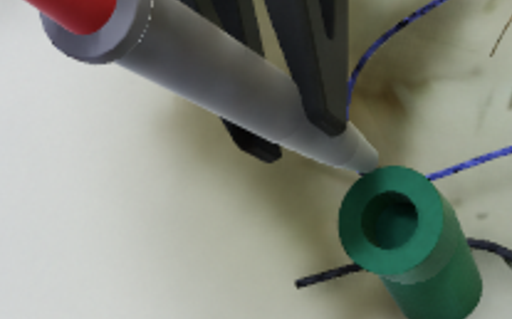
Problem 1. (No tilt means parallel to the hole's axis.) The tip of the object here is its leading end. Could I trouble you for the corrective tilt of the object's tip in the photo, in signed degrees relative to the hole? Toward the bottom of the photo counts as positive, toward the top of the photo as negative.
+3°
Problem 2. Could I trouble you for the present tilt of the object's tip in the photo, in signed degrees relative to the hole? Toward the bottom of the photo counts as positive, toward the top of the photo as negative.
-3°
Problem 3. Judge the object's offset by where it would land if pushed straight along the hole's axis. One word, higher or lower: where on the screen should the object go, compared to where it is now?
lower
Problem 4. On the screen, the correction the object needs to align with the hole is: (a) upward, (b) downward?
(b) downward
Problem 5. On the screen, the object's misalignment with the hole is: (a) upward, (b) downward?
(a) upward
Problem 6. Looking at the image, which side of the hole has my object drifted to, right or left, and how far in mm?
Left, 4.2 mm
